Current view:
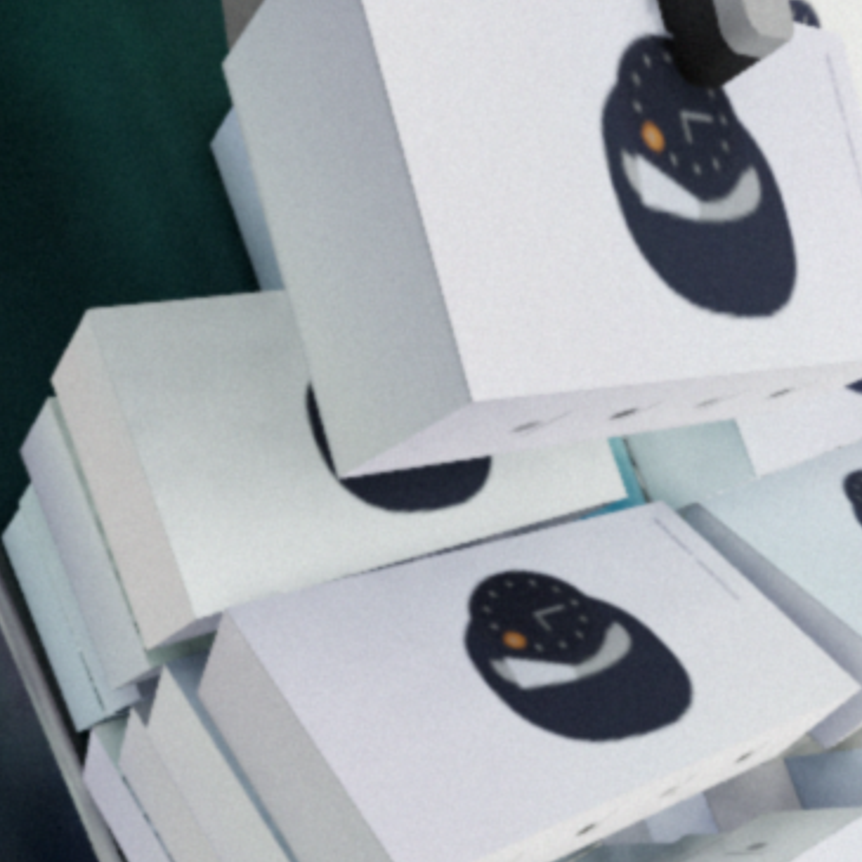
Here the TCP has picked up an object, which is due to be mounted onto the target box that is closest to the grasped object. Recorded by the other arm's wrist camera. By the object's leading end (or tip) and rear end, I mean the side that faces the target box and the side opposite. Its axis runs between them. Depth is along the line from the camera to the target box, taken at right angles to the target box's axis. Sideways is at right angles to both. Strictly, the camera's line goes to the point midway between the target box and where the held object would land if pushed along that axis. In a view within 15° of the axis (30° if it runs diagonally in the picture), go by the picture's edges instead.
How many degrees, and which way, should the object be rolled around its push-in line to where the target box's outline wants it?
2° counterclockwise.
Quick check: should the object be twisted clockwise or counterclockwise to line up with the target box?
counterclockwise
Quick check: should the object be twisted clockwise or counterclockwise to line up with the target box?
counterclockwise
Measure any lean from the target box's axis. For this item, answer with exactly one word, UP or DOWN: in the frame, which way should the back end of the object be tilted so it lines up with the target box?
UP
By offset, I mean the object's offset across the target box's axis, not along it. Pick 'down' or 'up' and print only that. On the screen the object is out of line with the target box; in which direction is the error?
up
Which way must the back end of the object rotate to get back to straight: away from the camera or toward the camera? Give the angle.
Toward the camera, 2°
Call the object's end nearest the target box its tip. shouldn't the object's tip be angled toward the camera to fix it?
no
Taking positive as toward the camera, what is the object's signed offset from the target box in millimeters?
-11.3 mm
